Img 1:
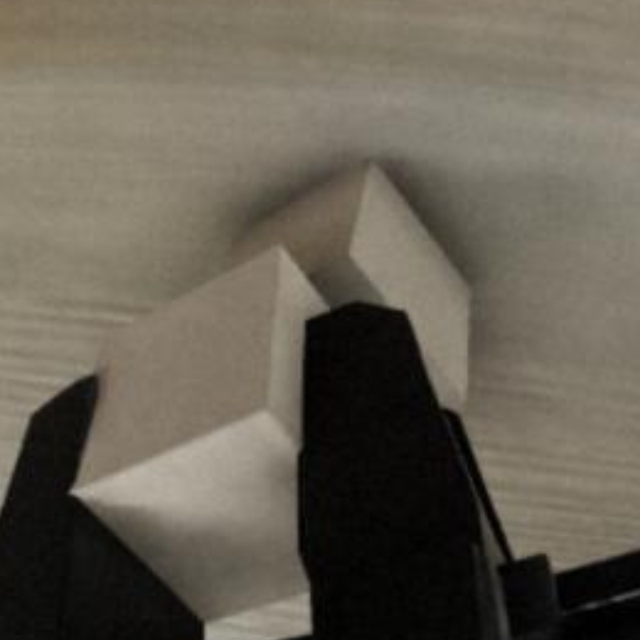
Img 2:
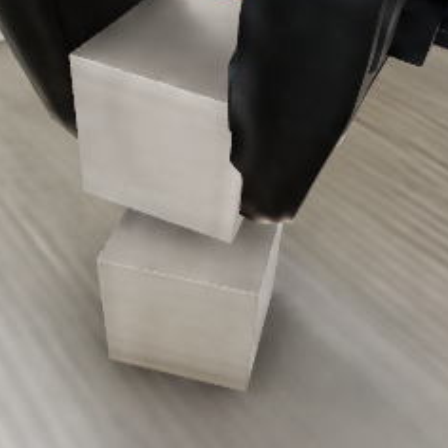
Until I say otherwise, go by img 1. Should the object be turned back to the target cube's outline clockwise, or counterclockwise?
counterclockwise
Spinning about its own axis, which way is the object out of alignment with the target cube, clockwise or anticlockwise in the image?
It's out clockwise.
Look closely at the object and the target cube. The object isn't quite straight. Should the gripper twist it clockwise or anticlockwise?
anticlockwise
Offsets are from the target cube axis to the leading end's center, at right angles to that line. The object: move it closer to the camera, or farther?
Farther
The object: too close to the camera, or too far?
Too close
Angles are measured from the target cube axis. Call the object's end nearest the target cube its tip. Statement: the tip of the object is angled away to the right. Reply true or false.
false
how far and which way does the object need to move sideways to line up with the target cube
10.4 mm right
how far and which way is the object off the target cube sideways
10.4 mm left
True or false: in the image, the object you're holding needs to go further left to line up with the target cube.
False
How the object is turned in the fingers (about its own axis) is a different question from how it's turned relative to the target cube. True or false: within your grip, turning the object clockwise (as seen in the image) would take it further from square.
False
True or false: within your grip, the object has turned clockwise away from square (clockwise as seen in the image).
False
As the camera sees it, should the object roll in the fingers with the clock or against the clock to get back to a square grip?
with the clock
